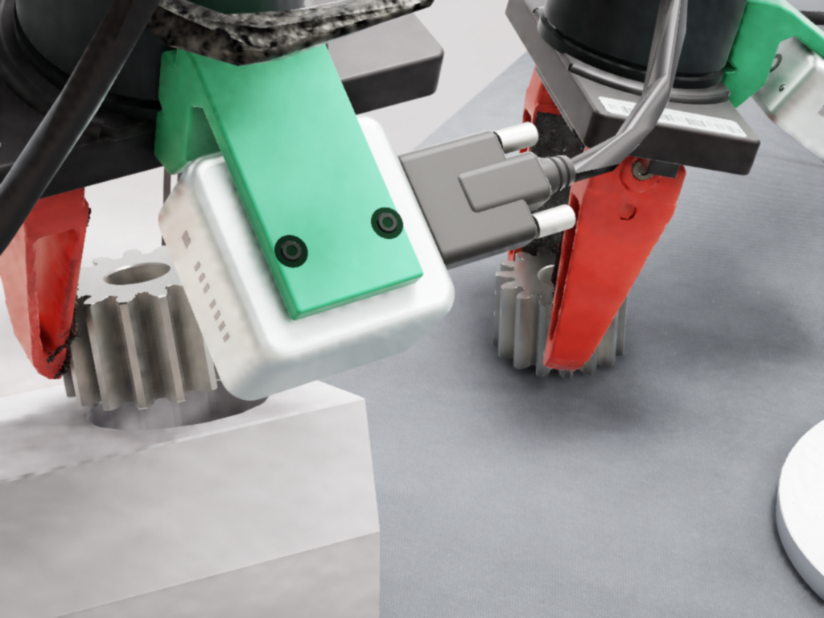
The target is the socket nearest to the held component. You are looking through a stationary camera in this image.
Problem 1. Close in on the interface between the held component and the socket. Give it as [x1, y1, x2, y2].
[0, 220, 350, 570]
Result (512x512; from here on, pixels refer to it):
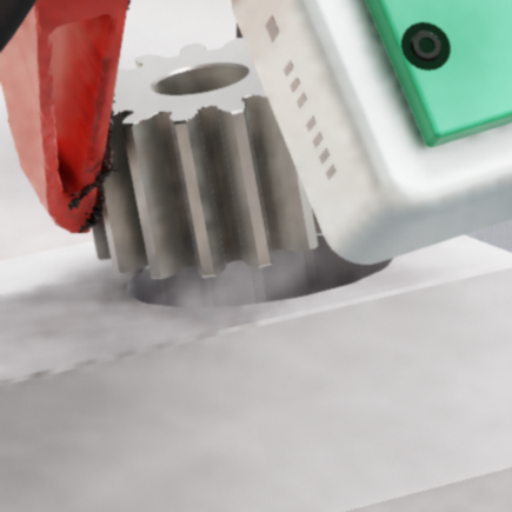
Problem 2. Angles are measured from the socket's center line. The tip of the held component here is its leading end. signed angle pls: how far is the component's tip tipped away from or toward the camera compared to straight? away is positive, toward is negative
+7°
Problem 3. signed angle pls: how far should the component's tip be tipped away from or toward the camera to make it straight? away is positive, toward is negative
-7°
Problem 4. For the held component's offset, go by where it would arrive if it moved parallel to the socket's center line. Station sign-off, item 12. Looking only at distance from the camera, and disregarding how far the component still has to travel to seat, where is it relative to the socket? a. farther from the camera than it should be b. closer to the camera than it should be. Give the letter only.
a
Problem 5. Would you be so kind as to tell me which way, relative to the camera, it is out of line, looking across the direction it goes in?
Away from the camera
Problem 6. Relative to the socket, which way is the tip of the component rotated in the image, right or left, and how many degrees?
Right, 2 degrees
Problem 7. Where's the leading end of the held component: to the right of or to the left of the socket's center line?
left
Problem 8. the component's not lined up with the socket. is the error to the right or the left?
to the left
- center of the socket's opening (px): [261, 269]
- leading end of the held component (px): [227, 229]
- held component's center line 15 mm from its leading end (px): [211, 141]
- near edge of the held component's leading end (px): [233, 273]
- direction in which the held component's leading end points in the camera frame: [0.13, 0.94, 0.32]
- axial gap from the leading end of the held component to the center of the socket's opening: 5.9 mm
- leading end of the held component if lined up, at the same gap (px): [256, 233]
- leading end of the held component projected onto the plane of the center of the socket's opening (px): [232, 264]
